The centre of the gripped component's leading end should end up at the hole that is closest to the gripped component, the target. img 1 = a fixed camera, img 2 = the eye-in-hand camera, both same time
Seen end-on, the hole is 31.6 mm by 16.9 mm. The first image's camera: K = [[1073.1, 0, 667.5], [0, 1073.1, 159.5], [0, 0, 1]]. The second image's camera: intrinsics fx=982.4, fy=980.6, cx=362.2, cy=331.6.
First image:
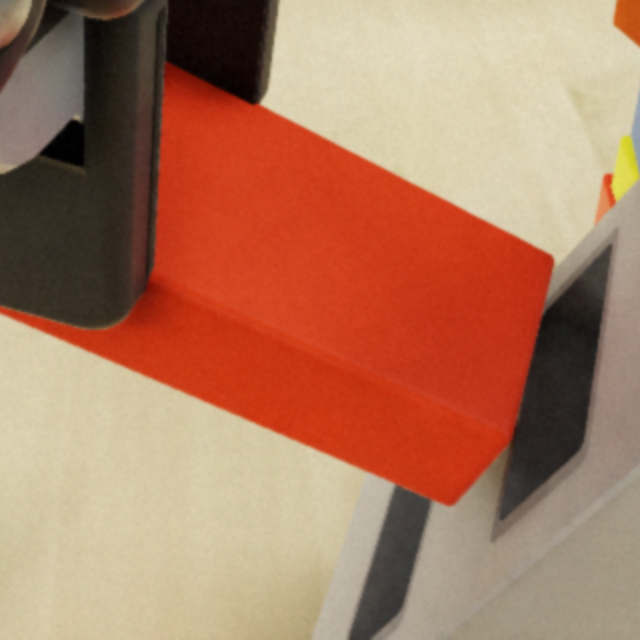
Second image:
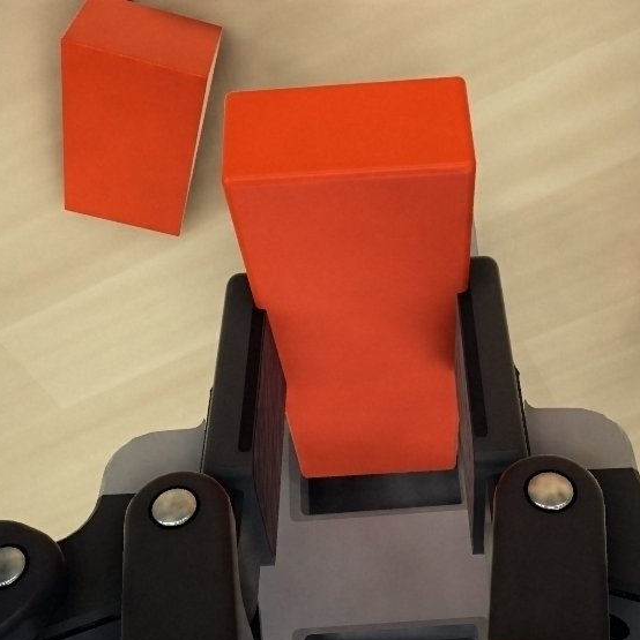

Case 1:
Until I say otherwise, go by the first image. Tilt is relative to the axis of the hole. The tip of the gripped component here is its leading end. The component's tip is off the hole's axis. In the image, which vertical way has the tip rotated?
Up

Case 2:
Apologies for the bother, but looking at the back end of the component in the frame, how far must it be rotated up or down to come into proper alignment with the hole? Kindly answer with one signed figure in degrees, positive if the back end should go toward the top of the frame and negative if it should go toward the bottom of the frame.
+2°

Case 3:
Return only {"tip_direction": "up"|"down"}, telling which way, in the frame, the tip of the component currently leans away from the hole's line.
{"tip_direction": "up"}

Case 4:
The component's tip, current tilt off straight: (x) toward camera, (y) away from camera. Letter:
x

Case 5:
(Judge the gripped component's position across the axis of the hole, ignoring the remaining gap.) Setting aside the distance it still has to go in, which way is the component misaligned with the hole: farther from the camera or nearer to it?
Farther

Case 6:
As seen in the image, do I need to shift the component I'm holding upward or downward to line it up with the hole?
upward

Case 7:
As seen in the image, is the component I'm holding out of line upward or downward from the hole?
downward
